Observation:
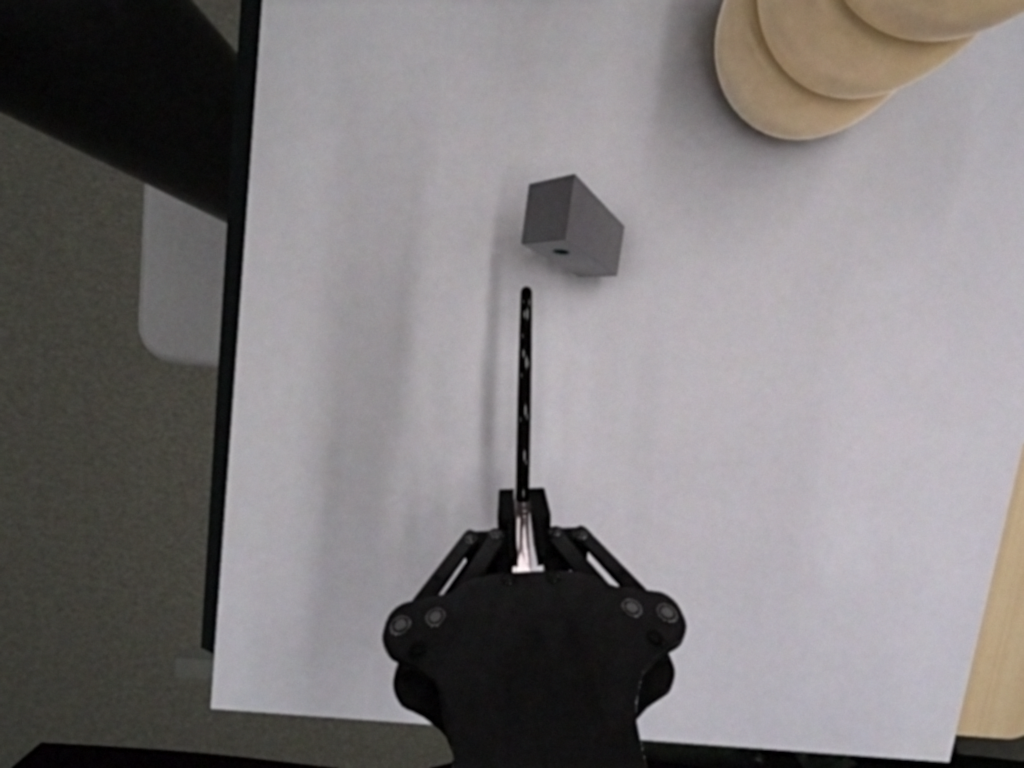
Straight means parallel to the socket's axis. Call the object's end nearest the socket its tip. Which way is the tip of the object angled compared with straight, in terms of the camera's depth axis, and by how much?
Toward the camera, 1.5°
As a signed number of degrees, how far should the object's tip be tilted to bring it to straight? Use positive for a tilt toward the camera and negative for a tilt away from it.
-1.5°
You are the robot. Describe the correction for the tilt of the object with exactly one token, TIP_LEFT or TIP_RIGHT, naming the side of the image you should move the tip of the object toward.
TIP_RIGHT
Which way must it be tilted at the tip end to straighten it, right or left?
right
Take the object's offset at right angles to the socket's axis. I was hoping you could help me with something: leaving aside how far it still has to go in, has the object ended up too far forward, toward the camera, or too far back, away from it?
forward
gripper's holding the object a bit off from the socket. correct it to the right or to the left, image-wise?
to the right
